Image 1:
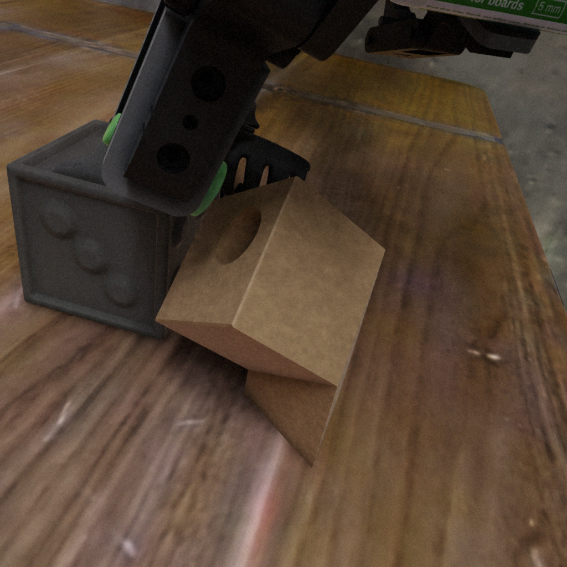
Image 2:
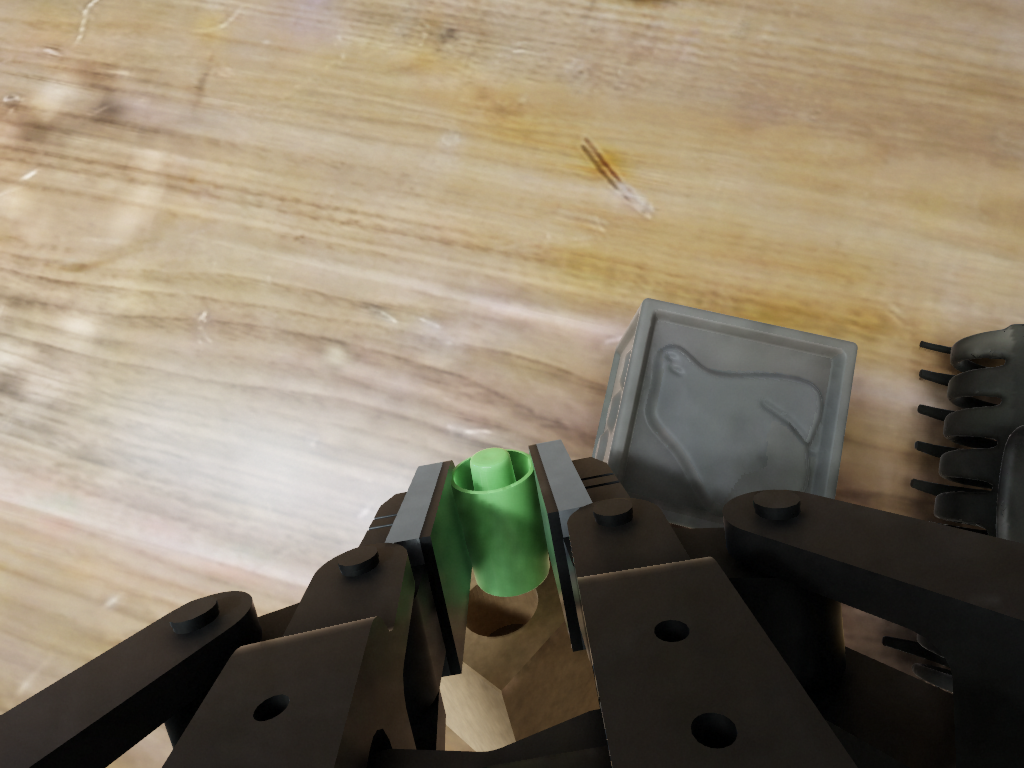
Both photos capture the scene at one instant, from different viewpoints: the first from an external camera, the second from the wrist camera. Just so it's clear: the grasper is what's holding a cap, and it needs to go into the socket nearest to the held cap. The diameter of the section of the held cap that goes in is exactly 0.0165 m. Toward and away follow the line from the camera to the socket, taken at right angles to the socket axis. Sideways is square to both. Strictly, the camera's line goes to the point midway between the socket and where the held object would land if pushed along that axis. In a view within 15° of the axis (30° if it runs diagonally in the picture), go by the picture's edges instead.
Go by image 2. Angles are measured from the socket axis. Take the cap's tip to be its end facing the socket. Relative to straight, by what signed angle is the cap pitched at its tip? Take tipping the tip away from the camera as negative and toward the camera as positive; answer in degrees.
+4°

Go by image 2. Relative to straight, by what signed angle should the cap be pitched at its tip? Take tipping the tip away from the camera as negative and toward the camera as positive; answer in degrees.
-4°

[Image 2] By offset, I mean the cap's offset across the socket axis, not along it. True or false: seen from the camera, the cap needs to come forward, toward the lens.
False

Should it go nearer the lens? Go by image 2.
No

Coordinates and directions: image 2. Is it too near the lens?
Yes

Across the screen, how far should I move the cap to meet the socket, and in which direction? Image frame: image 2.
4.5 mm to the left

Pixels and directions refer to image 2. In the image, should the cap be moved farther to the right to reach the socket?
No

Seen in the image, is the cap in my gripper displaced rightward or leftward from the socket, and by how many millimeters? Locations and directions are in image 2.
Rightward, 4.5 mm

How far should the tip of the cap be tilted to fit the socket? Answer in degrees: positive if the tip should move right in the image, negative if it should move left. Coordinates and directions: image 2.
+2°

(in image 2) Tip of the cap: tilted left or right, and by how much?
Left by 2°
